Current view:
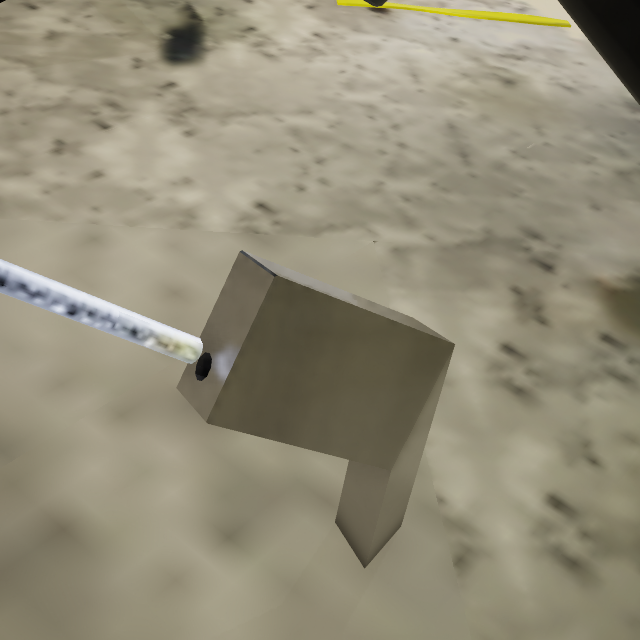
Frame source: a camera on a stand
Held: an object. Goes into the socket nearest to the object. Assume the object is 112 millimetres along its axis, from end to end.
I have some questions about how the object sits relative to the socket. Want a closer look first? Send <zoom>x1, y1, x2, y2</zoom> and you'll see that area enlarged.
<zoom>60, 250, 290, 480</zoom>
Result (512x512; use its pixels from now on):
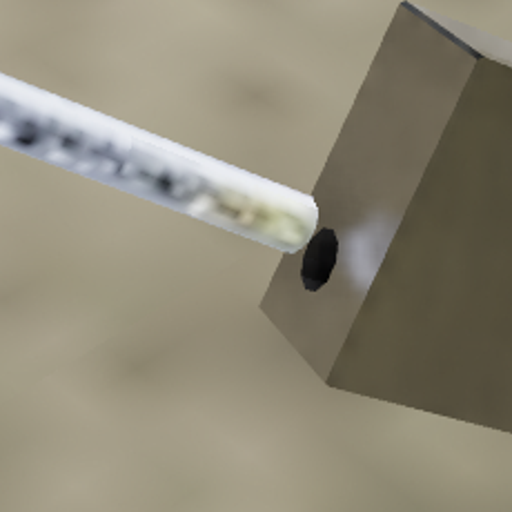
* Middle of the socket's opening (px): [319, 259]
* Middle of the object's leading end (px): [302, 226]
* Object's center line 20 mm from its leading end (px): [137, 162]
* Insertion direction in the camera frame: [0.76, 0.28, 0.58]
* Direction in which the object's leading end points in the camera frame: [0.73, 0.33, 0.60]
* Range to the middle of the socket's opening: 22.3 cm
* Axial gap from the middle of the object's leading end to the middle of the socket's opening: 5 mm
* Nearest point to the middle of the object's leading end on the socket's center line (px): [280, 248]
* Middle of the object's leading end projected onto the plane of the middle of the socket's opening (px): [341, 238]
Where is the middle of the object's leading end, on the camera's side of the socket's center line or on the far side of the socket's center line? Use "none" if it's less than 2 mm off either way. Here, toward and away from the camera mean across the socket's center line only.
Camera's side
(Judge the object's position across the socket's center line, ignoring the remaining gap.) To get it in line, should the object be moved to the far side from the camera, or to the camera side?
To the far side from the camera, 3 mm.
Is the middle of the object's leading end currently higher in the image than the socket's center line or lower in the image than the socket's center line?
Higher
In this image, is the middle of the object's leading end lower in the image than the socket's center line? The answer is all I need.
No
